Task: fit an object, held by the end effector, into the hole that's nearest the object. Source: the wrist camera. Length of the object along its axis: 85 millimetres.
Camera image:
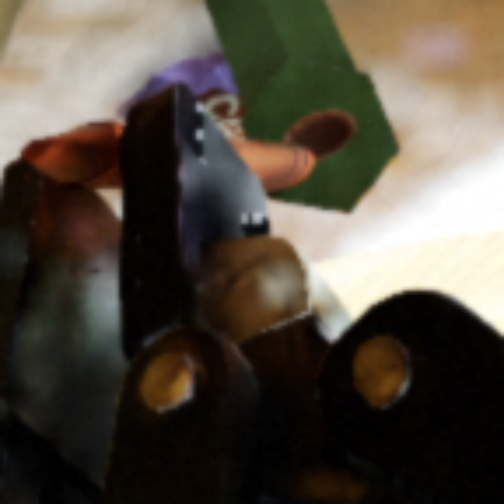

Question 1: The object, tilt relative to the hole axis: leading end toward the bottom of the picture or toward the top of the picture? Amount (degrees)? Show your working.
Leading end at (285, 168)
50 mm back along its center line: (167, 160)
If it were straight, that would be at (265, 166)
The difference has a component of 5.7 px toward the top of the picture
At about 7.6 px/mm, that's 5.7 / 7.6 = 0.8 mm
Its back end leans asin(0.8 / 50) = 1° that way, so its leading end points toward the bottom of the picture
Final answer: Down, 1°
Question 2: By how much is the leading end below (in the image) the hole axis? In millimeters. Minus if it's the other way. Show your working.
Leading end at (285, 168), hole at (318, 135)
Gap along the axis ≈ 11.1 mm
Pushed straight in, it lands at (288, 169)
Its miss has a component of 33.1 px toward the bottom of the picture
Scale that way ≈ 5.46 px/mm
Offset = 33.1 / 5.46 = 6.1 mm
Final answer: +6.1
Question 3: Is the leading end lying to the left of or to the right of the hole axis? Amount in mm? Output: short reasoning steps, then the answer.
Leading end at (285, 168), hole at (318, 135)
Gap along the axis ≈ 11.1 mm
Pushed straight in, it lands at (288, 169)
Its miss has a component of 31.7 px to the left
Scale that way ≈ 5.39 px/mm
Offset = 31.7 / 5.39 = 5.9 mm
Final answer: Left, 5.9 mm
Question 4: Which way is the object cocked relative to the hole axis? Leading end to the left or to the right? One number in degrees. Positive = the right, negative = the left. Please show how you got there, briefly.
Leading end at (285, 168)
50 mm back along its center line: (167, 160)
If it were straight, that would be at (265, 166)
The difference has a component of 99.4 px to the left
At about 7.39 px/mm, that's 99.4 / 7.39 = 13.5 mm
Its back end leans asin(13.5 / 50) = 16° that way, so its leading end points to the right
Final answer: +16
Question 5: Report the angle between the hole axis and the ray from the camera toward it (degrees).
2°
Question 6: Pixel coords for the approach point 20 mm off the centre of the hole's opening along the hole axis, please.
(316, 131)
